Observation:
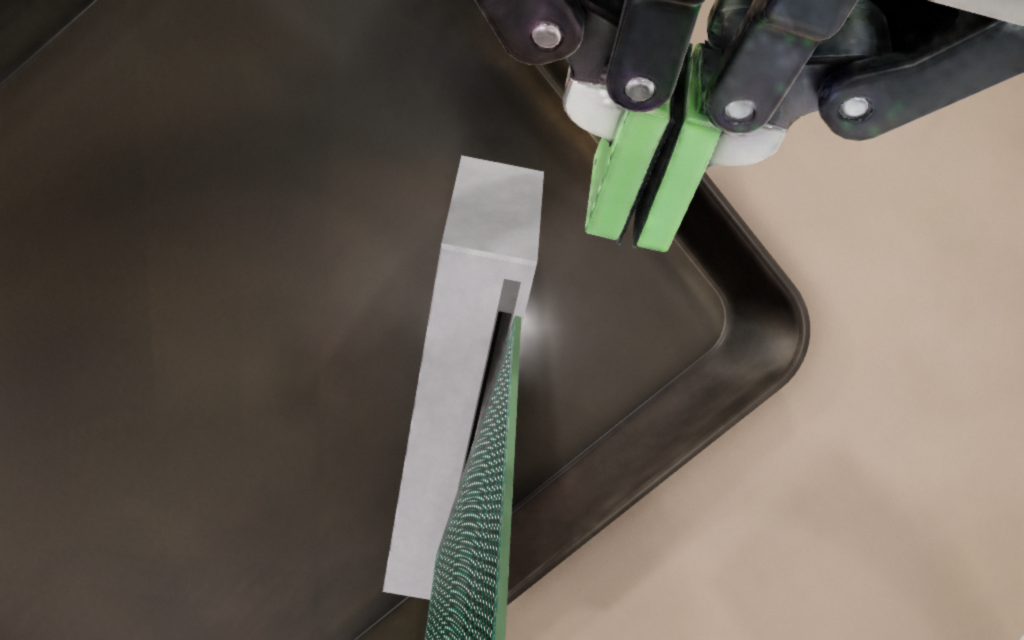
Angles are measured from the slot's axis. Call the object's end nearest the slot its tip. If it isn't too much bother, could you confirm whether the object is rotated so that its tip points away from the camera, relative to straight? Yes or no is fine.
Yes
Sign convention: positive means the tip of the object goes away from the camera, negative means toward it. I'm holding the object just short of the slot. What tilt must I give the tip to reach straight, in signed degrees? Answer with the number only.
-3.5
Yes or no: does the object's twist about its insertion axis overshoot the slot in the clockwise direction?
Yes
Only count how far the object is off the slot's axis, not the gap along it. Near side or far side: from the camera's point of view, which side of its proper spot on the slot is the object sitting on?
Near side
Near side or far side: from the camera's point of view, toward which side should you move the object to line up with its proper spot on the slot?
Far side
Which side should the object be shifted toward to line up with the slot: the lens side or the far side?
the far side
